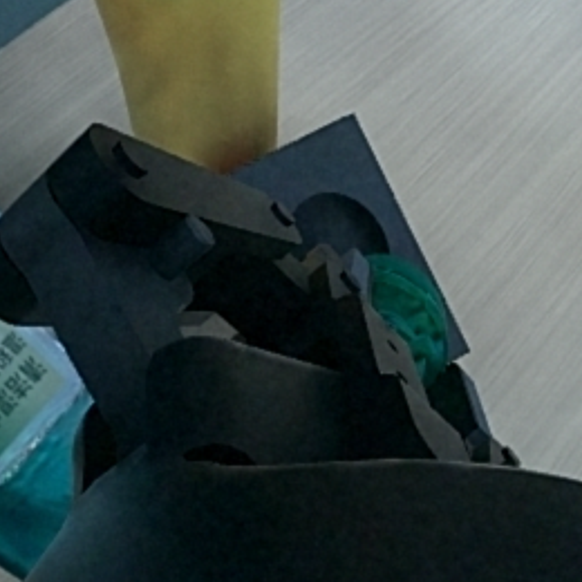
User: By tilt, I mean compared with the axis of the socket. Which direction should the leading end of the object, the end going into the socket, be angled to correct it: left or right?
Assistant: left
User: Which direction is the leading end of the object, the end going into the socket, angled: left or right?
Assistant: right
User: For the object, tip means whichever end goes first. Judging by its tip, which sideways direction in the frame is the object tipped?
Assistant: Right
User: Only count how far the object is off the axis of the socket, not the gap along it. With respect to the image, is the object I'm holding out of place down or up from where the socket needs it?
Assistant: down
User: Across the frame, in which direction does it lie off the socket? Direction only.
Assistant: right
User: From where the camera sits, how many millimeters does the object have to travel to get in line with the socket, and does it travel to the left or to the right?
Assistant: 11.4 mm, to the left
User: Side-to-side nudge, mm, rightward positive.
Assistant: -11.4 mm
